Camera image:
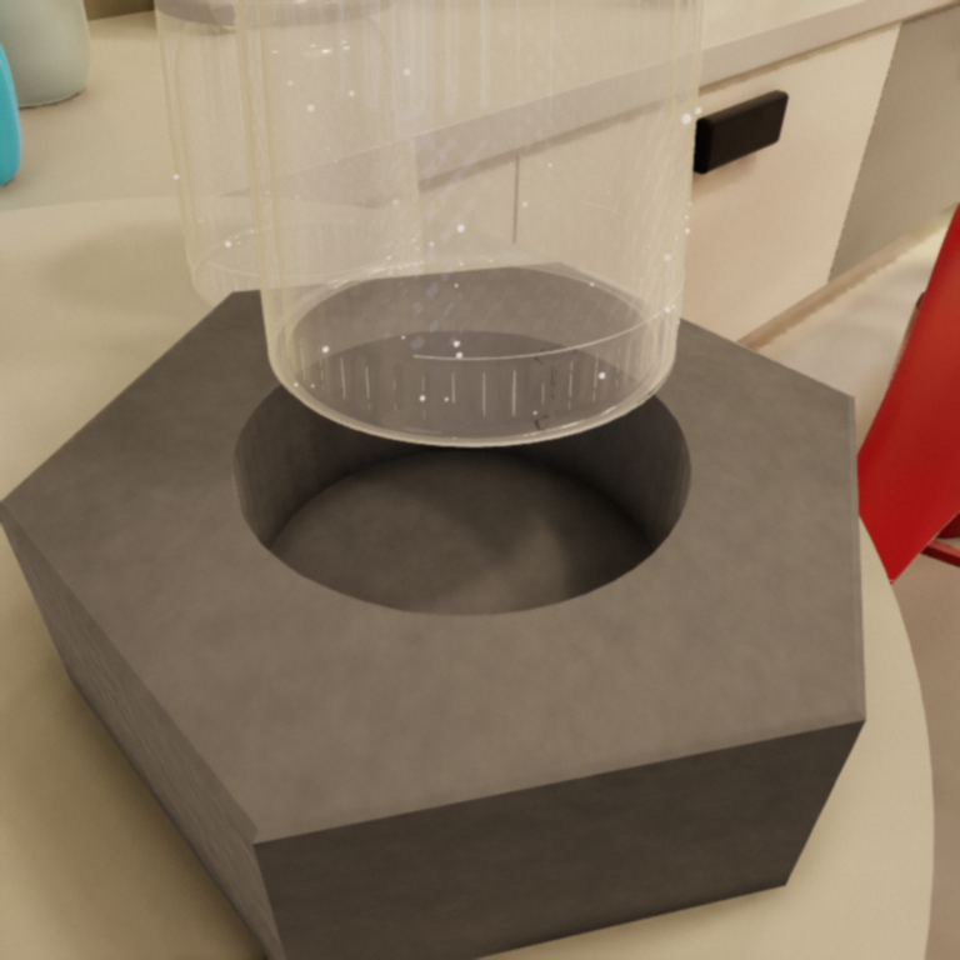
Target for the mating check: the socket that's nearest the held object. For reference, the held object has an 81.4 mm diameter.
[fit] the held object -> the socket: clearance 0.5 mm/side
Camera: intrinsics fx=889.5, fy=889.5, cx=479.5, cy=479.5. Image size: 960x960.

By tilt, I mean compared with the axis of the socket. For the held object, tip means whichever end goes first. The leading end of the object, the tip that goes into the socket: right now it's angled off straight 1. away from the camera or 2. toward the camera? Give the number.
2

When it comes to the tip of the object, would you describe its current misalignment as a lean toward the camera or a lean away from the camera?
Toward

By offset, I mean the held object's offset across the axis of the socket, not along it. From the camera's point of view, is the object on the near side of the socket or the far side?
The far side.

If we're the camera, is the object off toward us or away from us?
away from us

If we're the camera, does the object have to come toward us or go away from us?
toward us

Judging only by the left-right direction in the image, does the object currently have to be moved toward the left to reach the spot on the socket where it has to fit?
Yes
